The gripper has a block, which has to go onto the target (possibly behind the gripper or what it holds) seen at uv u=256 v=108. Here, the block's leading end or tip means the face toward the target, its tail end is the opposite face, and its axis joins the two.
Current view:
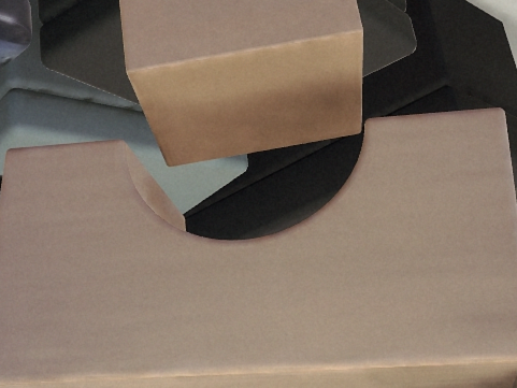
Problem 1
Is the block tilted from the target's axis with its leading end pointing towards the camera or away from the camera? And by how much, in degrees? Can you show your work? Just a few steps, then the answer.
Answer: Leading end at (267, 172)
20 mm back along its center line: (267, 324)
If it were straight, that would be at (291, 321)
The difference has a component of 0.4 px away from the camera
At about 2.11 px/mm, that's 0.4 / 2.11 = 0.2 mm
Its tail end leans asin(0.2 / 20) = 1° that way, so its leading end points towards the camera
Answer: towards, 1°
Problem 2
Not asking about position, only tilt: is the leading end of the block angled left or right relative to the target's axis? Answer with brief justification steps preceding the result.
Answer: Leading end at (267, 172)
20 mm back along its center line: (267, 324)
If it were straight, that would be at (291, 321)
The difference has a component of 24.5 px left
At about 8.18 px/mm, that's 24.5 / 8.18 = 3.0 mm
Its tail end leans asin(3.0 / 20) = 9° that way, so its leading end points right
Answer: right
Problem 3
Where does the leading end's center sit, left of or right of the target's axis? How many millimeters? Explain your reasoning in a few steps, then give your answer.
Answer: Leading end at (267, 172), target at (256, 108)
Gap along the axis ≈ 7.9 mm
Pushed straight on, it lands at (258, 119)
Its miss has a component of 0.5 px right
Scale that way ≈ 7.46 px/mm
Offset = 0.5 / 7.46 = 0.1 mm
Answer: right, 0.1 mm
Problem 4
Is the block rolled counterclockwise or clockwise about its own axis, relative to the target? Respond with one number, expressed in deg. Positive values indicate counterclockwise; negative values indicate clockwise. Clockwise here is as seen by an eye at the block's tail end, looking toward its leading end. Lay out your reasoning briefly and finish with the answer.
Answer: Across its leading end, its midline runs from (48, 188) to (503, 153)
Matched to the target, that would run from (39, 179) to (501, 164)
So it's rolled about 7° counterclockwise
Answer: 7
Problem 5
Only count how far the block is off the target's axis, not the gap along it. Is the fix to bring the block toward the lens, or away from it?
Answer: Toward the lens, 3.4 mm.
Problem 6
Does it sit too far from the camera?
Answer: Yes.
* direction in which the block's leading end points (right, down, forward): [-0.01, -0.89, 0.46]
